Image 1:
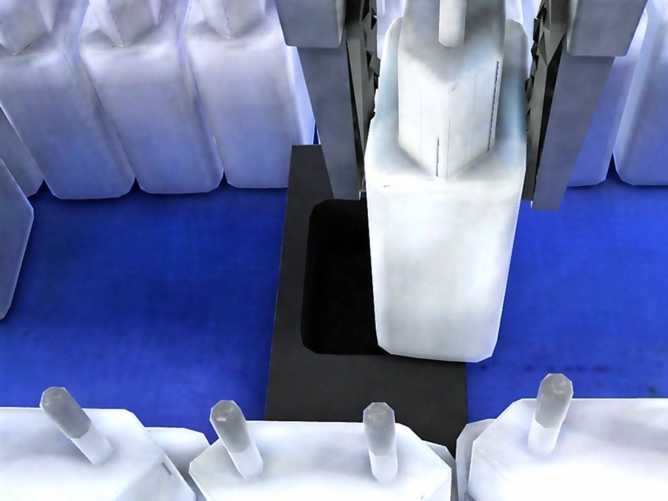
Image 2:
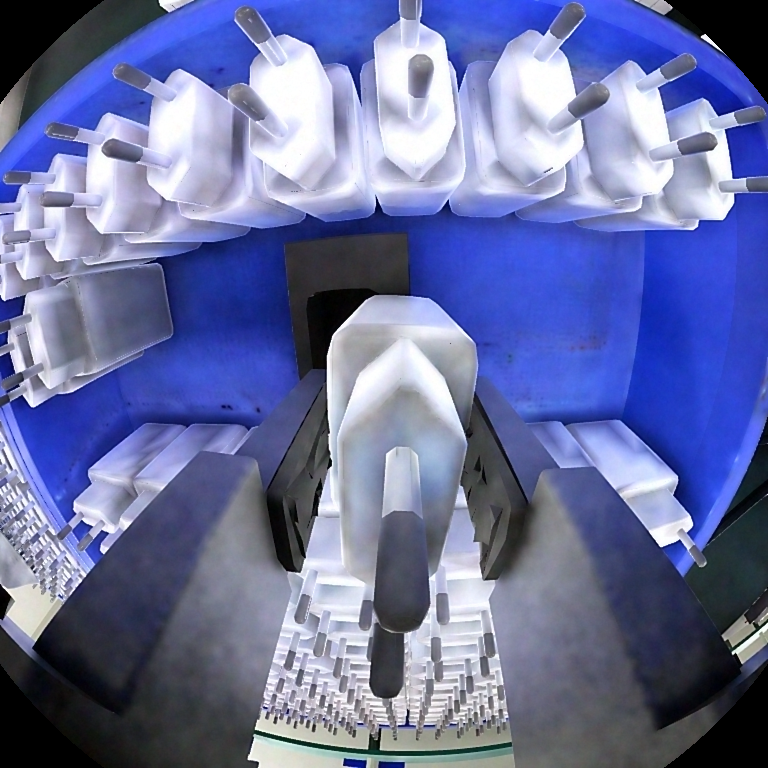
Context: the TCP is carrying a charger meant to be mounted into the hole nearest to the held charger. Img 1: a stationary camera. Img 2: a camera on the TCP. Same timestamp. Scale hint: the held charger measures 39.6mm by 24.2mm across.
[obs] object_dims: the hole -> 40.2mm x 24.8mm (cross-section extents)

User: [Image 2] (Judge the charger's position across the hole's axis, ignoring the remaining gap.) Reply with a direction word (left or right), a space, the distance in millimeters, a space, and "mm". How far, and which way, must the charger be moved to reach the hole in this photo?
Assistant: left 16.7 mm
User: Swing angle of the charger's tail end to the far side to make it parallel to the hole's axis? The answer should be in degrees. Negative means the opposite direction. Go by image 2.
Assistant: 1
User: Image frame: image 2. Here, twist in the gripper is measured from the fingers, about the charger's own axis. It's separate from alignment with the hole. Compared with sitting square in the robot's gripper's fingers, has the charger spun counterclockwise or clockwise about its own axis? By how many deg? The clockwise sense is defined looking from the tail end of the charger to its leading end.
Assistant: Clockwise, 1°
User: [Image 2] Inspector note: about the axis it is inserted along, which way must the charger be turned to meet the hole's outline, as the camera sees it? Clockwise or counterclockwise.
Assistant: counterclockwise
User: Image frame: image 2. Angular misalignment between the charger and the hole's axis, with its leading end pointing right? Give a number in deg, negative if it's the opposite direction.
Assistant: -1
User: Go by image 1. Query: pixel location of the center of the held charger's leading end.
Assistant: (441, 278)
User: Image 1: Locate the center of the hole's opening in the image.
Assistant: (361, 271)
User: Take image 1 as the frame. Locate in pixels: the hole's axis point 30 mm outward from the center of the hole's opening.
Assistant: (351, 184)
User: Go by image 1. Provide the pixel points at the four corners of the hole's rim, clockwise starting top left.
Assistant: (311, 198), (419, 196), (420, 355), (298, 354)
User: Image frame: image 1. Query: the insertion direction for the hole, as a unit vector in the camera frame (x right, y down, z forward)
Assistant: [0.09, 0.56, 0.82]
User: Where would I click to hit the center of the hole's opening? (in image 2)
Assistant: (346, 349)
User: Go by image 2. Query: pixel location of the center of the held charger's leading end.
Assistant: (398, 356)
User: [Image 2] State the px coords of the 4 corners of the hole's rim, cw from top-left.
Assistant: (304, 292), (381, 286), (387, 404), (318, 405)
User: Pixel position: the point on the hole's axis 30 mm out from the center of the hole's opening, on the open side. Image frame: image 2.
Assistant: (326, 382)
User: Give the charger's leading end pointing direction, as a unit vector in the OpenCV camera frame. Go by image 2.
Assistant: [0.04, -0.35, 0.94]
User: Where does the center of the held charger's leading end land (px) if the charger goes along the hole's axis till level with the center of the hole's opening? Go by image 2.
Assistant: (398, 355)
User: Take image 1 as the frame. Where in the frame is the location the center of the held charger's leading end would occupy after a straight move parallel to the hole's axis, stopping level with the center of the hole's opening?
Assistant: (441, 280)
